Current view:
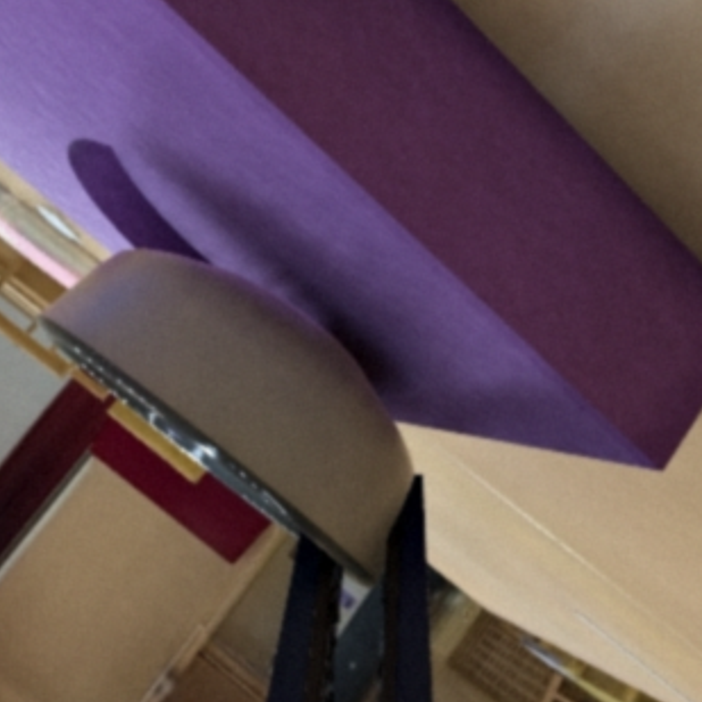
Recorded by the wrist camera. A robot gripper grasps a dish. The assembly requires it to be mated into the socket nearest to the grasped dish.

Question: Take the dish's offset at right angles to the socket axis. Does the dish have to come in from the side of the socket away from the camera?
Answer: No
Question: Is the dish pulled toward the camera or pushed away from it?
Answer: pulled
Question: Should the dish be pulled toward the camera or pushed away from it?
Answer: pushed
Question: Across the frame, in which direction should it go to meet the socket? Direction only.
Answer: left
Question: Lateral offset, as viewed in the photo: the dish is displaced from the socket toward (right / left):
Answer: Right
